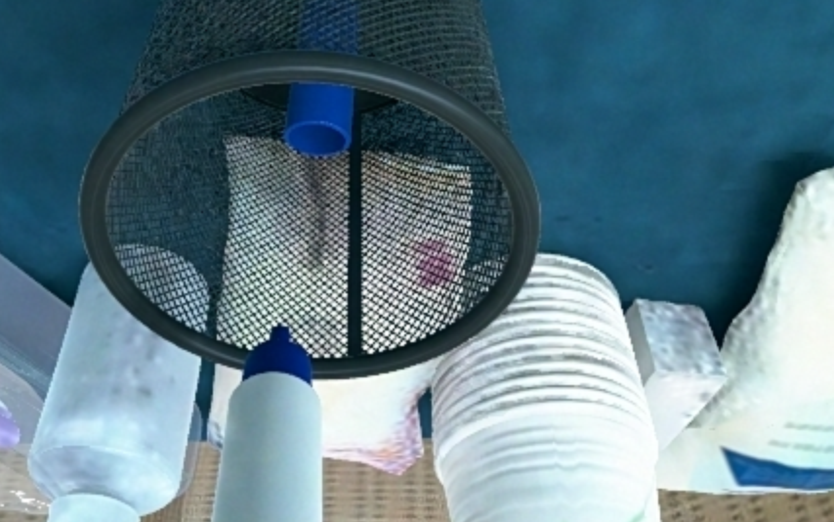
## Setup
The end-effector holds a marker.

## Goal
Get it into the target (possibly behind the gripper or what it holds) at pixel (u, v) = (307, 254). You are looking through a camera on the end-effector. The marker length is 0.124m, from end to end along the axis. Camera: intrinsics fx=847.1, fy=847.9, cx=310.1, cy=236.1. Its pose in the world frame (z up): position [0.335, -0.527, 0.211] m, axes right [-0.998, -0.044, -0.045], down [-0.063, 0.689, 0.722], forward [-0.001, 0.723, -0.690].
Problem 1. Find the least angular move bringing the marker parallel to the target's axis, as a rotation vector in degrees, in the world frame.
[-17, 1, 0]
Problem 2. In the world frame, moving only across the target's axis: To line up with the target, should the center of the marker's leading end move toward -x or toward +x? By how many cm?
-x, 0.45 cm
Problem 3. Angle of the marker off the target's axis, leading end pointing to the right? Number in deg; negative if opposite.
-0.8
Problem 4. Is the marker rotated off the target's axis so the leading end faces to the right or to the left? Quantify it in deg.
left, 0.8°
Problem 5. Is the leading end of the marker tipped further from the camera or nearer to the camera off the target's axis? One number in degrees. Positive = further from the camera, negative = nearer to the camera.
+17.1
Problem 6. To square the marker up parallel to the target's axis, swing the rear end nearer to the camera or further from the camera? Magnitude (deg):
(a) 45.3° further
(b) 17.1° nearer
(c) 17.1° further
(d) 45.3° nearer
c
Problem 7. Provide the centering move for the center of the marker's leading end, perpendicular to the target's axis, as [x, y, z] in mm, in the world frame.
[-4.5, -14.8, 0.0]
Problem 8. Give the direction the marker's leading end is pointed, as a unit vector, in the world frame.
[0.02, 0.29, -0.96]
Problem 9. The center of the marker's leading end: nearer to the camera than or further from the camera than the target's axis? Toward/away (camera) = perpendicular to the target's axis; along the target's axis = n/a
further
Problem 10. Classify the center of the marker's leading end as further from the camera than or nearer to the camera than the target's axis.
further
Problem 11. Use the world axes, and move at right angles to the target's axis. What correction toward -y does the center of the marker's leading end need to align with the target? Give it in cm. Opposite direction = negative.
+1.48
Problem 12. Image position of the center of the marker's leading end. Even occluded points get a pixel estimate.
(280, 332)
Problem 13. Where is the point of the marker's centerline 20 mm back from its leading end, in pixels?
(275, 396)
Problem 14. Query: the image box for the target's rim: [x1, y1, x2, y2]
[97, 83, 518, 374]
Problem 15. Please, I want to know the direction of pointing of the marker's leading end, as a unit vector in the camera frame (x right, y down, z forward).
[0.01, -0.49, 0.87]
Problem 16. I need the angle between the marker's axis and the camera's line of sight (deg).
35.8°
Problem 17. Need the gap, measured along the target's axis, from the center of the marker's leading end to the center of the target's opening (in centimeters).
0.83 cm
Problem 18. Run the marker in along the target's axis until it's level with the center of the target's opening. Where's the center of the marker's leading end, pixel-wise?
(283, 300)
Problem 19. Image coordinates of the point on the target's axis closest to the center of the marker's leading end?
(305, 286)
